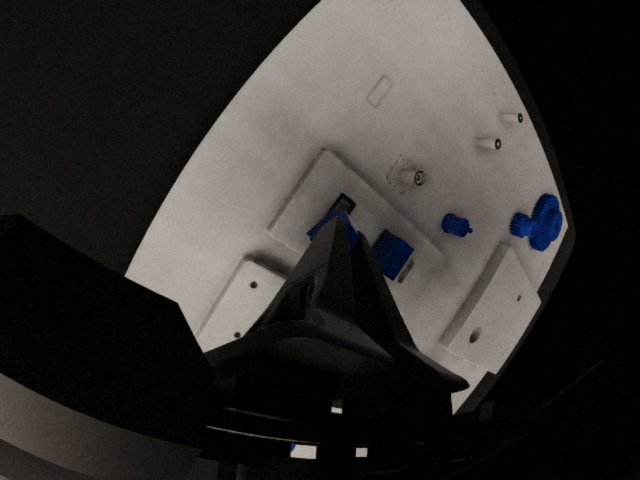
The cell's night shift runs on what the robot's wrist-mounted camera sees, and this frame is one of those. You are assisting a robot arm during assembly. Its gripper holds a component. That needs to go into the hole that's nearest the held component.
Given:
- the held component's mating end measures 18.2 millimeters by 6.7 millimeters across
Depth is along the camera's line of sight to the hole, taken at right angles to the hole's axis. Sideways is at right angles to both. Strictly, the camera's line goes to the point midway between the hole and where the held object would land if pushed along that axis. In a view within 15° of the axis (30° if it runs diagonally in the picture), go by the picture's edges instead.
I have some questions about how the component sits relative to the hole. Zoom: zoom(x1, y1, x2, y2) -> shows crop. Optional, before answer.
zoom(260, 160, 360, 260)
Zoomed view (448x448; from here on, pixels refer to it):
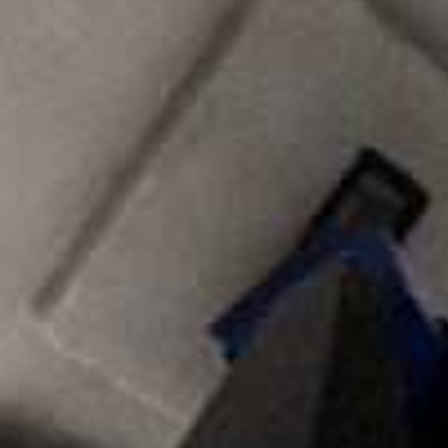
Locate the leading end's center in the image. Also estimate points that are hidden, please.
[283, 296]
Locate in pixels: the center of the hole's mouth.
[341, 257]
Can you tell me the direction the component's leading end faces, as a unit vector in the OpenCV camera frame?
[-0.40, -0.27, 0.87]
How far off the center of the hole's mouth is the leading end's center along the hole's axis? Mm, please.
2.7 mm
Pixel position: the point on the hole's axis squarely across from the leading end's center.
[352, 262]
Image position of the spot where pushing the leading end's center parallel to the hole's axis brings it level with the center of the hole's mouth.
[273, 290]
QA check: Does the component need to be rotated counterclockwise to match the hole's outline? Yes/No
Yes
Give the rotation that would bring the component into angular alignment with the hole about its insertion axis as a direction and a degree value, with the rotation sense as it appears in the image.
anticlockwise 16 deg
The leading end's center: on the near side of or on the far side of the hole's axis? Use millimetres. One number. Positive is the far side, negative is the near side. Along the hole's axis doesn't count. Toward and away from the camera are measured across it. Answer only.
-5.6
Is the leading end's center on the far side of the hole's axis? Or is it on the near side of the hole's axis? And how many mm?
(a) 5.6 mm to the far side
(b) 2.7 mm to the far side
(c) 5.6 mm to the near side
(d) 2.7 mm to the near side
c
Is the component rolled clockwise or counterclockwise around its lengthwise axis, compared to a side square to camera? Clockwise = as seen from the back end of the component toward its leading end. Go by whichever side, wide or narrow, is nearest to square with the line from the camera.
Clockwise
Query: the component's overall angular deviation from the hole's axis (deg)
1°
